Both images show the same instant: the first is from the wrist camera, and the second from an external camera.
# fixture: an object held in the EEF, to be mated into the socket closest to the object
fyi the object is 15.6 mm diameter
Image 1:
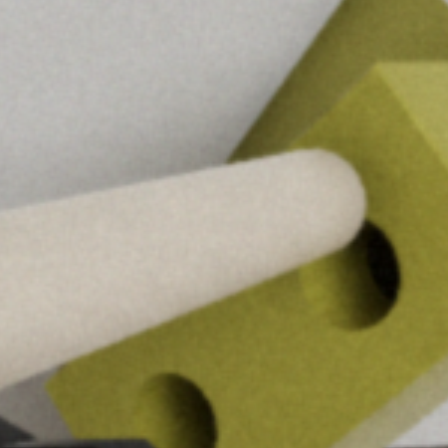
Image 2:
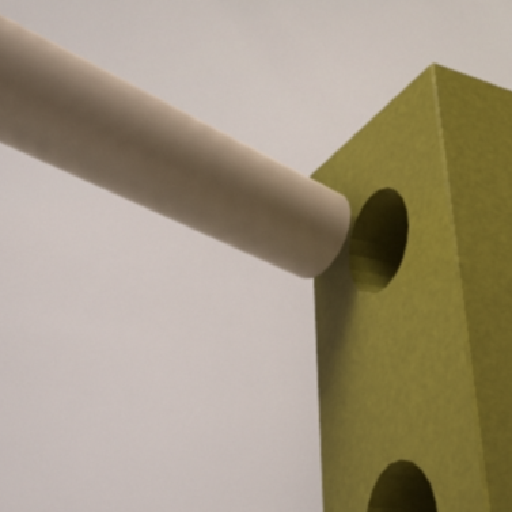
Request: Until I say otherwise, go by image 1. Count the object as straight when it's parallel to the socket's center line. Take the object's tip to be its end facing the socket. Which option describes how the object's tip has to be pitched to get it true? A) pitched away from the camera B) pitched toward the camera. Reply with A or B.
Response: B

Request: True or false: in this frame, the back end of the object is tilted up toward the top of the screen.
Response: False

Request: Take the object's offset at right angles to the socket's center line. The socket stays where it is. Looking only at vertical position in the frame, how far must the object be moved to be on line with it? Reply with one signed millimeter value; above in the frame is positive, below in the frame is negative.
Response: -11 mm
